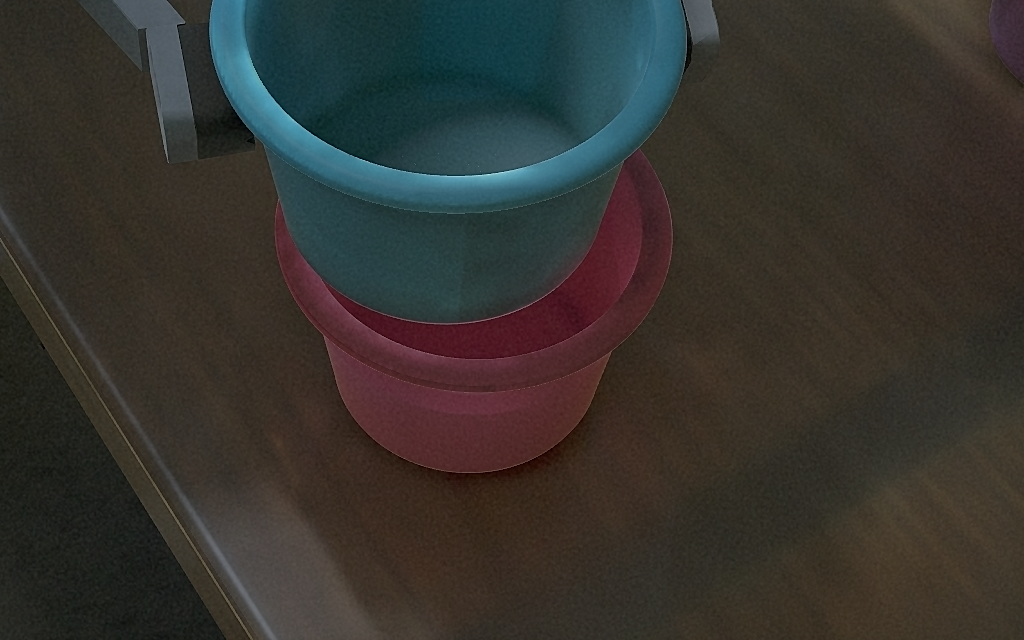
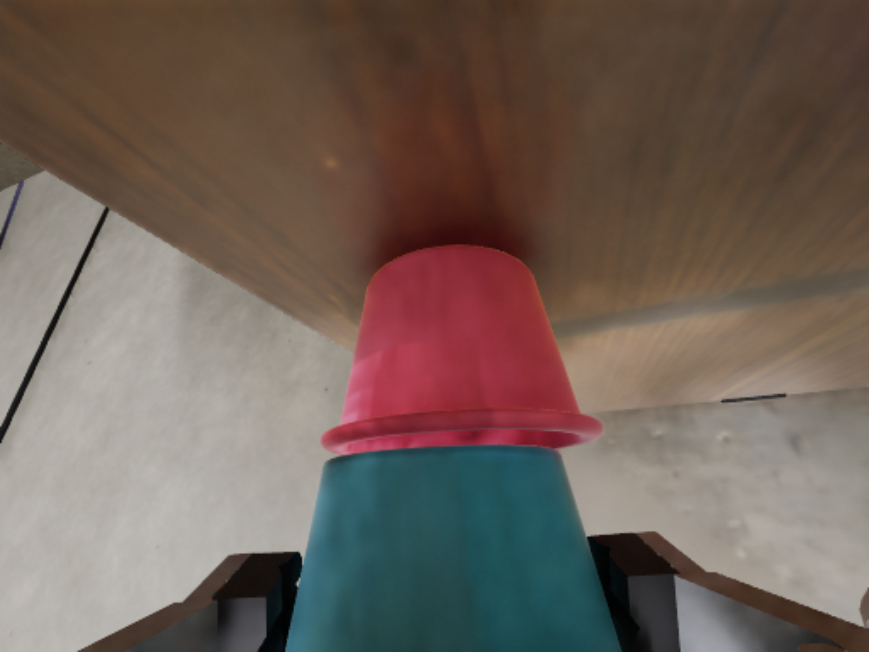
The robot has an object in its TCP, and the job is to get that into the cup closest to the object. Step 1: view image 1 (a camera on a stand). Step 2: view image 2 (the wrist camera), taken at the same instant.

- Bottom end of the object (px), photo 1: (442, 196)
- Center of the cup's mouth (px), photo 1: (474, 217)
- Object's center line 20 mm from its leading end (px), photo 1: (445, 122)
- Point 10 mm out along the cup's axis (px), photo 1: (476, 181)
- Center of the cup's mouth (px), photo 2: (459, 448)
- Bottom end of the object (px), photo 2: (441, 456)
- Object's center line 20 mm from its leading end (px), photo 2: (446, 551)
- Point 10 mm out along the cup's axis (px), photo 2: (462, 489)
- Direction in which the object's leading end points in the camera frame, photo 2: [-0.04, -0.91, 0.41]
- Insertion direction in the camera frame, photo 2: [-0.04, -0.91, 0.42]
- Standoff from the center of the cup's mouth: 2.4 mm
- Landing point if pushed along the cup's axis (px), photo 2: (441, 447)
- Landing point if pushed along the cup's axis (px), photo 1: (442, 204)
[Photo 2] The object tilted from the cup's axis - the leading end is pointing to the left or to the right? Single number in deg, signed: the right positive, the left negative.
0
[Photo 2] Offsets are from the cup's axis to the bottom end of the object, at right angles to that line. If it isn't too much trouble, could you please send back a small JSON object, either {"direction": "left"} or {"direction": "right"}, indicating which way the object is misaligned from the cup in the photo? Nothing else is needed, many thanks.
{"direction": "left"}
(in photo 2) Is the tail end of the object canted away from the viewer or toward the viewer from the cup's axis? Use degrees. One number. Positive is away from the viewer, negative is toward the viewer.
0
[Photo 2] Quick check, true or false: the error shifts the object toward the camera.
True
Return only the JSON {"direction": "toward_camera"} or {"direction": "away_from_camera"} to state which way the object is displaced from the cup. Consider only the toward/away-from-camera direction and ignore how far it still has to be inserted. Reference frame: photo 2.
{"direction": "toward_camera"}
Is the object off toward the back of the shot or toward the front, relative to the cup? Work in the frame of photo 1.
Toward the back
